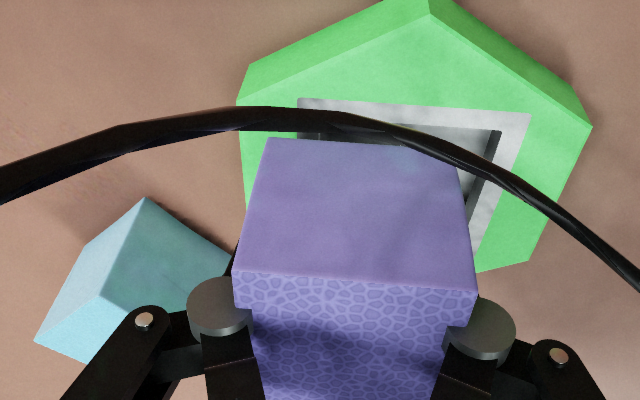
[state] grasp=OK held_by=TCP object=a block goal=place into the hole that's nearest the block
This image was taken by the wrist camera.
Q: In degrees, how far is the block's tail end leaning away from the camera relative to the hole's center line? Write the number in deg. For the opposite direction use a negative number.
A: -4
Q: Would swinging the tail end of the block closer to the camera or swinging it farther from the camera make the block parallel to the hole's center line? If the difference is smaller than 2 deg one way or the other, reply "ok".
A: Farther
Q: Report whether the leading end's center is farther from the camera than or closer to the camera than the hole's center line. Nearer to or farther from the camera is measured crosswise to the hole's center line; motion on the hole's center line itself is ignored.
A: Closer
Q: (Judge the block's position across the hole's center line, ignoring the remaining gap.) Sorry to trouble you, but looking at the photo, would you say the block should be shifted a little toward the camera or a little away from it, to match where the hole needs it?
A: away
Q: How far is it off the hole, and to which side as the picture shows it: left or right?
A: 17.3 mm to the left
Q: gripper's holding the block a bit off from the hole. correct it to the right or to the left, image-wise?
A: to the right
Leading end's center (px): (352, 211)
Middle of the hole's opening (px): (398, 190)
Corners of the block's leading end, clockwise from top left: (266, 135), (452, 148), (422, 274), (271, 261)
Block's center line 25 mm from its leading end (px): (349, 261)
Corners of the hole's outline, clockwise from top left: (319, 117), (502, 130), (462, 250), (314, 238)
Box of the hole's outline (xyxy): [314, 117, 502, 250]
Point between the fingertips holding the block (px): (351, 230)
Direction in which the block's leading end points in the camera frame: [0.08, -0.63, 0.77]
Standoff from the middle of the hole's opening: 16.9 mm
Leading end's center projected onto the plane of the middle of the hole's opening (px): (353, 180)
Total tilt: 4 deg
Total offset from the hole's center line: 17.9 mm
